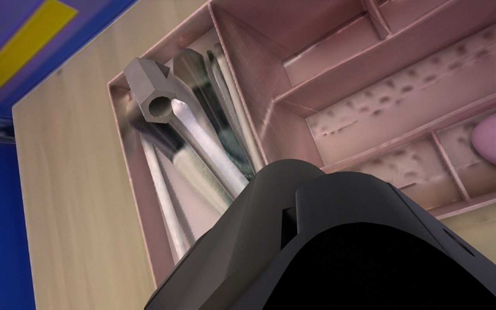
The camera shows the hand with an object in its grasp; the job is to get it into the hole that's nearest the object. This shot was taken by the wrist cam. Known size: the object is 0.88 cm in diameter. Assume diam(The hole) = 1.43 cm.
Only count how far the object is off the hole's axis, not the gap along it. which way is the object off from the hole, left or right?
right
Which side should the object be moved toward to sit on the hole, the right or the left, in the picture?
left
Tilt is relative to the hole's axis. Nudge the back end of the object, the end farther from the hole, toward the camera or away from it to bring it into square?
Toward the camera
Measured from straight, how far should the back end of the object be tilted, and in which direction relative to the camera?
8.9°, toward the camera
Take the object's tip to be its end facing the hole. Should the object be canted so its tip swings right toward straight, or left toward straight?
Right
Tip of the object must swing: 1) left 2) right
2
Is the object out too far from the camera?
No
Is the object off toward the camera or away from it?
toward
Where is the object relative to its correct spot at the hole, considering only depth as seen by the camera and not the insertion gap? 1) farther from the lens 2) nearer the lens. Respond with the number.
2
